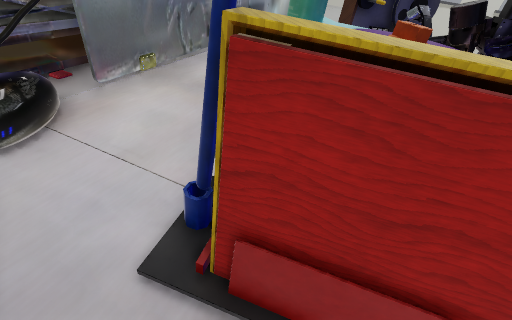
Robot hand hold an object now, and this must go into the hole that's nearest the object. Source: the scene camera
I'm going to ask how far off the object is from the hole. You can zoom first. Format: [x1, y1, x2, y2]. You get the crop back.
[150, 120, 250, 220]
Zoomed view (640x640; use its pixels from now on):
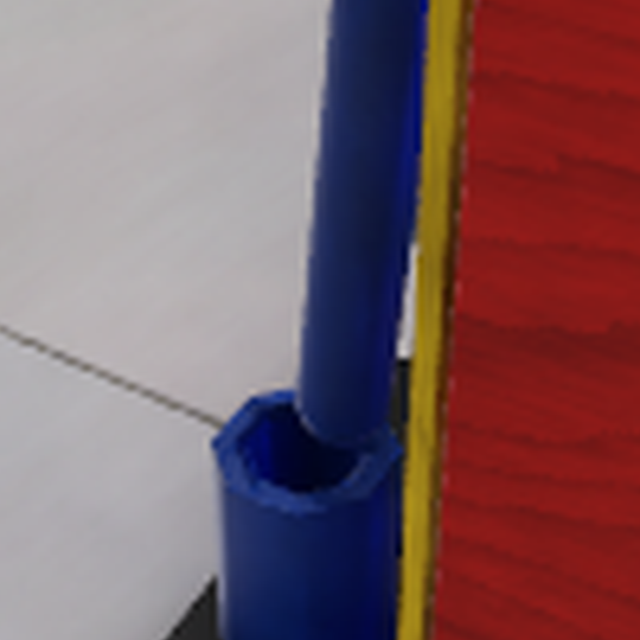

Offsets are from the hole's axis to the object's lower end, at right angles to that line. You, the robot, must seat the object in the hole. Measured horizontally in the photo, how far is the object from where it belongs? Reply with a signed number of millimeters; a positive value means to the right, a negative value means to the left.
+3 mm

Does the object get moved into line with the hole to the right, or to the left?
left
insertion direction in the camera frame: [-0.13, 0.79, 0.60]

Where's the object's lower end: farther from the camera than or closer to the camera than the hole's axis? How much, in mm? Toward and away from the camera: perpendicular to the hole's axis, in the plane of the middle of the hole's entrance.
closer, 1 mm
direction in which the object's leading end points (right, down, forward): [-0.21, 0.75, 0.63]
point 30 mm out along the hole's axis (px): (306, 207)

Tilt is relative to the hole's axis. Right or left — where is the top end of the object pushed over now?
It is pushed over to the right.
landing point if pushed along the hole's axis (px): (340, 449)
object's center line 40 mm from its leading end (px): (378, 102)

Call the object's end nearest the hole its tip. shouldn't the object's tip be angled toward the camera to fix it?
yes

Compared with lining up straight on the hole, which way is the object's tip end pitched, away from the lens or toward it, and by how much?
Away from the lens, 4°
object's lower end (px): (341, 421)
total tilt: 5 degrees
